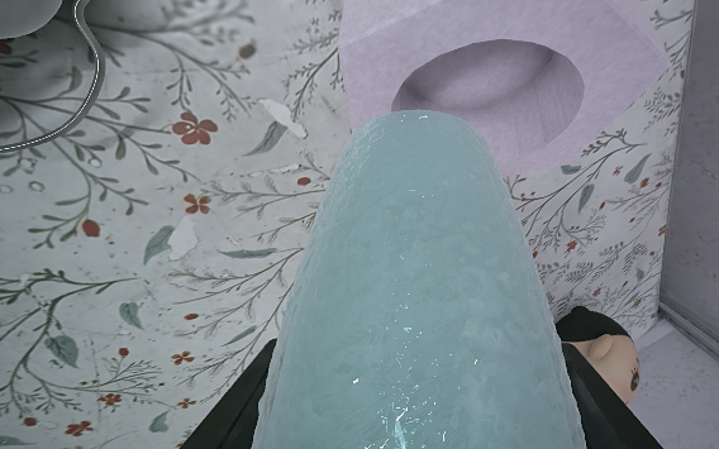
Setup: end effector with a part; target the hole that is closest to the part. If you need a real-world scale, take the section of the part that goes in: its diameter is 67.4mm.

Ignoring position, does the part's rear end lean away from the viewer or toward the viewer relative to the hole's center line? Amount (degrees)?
1° toward

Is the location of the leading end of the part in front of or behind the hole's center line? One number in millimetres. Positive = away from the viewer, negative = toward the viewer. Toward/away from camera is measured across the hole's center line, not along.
+0.7

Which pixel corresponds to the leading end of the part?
(415, 156)

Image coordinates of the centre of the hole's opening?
(480, 120)

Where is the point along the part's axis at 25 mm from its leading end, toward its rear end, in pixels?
(415, 217)

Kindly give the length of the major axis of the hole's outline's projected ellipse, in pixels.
197

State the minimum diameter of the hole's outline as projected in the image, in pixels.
122

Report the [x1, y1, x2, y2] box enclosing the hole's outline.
[390, 39, 584, 166]

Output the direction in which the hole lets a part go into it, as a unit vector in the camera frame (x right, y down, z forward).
[0.02, -0.90, 0.43]

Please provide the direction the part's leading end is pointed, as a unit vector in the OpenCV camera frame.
[0.02, -0.89, 0.45]

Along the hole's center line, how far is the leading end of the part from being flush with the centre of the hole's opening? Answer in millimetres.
13.8 mm

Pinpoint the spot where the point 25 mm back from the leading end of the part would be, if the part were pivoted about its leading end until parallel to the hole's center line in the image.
(414, 218)

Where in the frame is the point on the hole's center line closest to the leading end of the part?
(483, 150)

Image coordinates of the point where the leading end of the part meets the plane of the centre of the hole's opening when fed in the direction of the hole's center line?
(415, 126)

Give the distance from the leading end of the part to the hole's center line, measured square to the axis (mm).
25.2
